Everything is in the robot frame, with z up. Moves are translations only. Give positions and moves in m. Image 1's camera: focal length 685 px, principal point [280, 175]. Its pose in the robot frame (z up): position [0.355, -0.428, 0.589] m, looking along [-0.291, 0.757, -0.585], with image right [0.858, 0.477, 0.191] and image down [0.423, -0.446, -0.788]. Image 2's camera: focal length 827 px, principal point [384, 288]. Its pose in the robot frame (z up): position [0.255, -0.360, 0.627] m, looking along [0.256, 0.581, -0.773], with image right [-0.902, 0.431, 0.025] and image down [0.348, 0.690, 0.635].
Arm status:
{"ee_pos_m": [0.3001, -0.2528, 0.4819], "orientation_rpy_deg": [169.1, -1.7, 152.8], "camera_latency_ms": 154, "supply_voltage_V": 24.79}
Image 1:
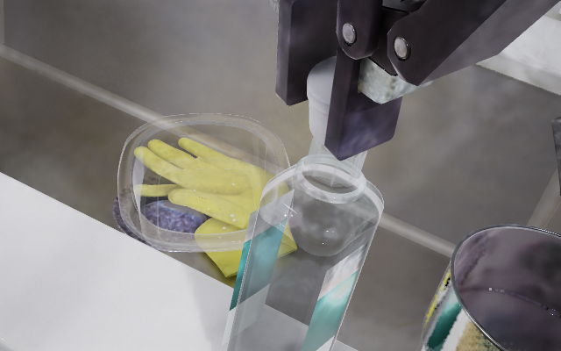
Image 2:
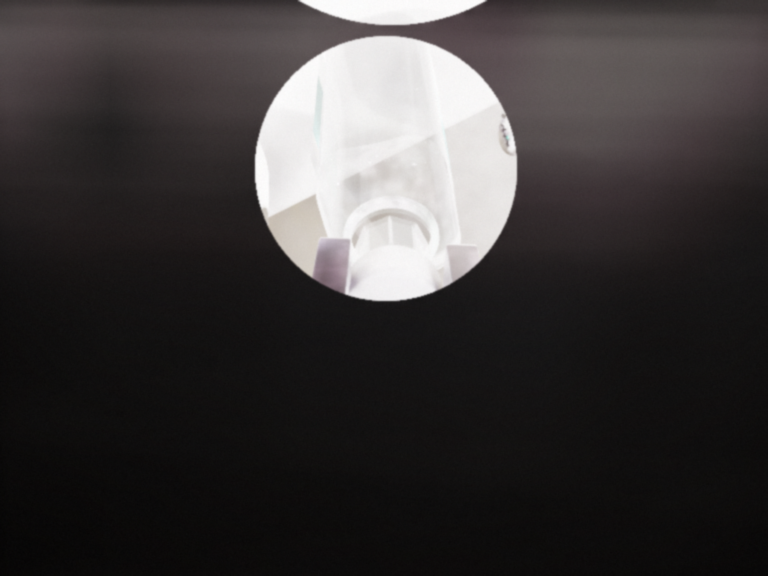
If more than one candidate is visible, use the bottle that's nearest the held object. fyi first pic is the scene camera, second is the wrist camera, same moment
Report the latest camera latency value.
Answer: 154 ms
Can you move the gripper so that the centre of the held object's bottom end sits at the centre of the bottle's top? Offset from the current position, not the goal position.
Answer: [0.0000, 0.0004, -0.0080]
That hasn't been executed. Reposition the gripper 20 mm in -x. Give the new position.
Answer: [0.2801, -0.2528, 0.4819]
